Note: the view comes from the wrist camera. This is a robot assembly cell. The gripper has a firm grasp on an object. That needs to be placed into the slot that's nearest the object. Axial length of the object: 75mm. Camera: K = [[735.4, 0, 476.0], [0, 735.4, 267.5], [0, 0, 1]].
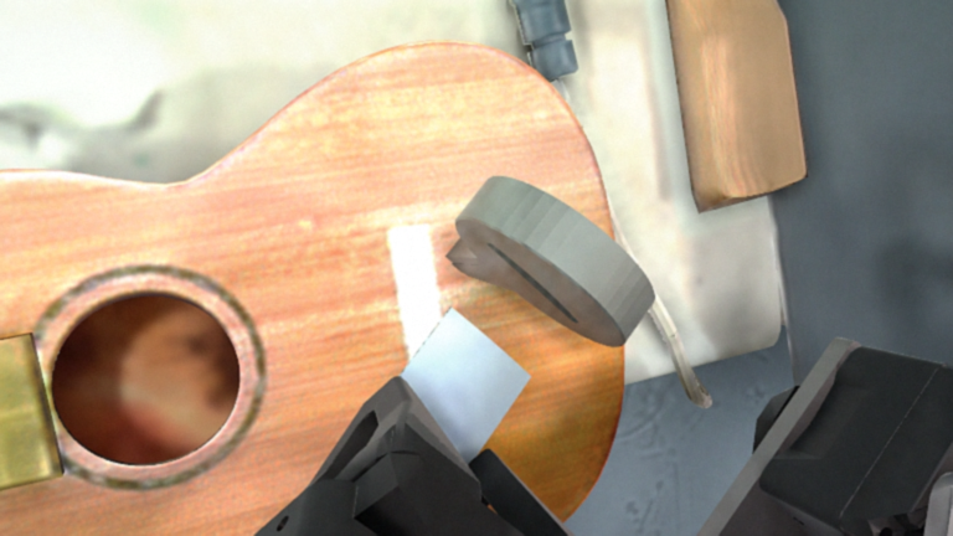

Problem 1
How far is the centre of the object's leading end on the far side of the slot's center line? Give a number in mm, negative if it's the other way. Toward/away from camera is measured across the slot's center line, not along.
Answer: 6
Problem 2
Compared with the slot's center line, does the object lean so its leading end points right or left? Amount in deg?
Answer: left, 1°
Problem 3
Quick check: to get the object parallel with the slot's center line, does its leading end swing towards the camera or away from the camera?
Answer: towards
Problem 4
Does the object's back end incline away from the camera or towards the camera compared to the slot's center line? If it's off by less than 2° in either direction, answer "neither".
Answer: towards
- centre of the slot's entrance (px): (536, 284)
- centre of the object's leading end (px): (492, 342)
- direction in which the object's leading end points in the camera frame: [0.58, -0.77, 0.25]
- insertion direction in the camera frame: [0.60, -0.78, 0.18]
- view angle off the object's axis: 79°
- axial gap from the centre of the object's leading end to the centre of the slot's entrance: 21 mm
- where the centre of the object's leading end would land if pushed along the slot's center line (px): (533, 287)
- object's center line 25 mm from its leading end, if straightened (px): (441, 410)
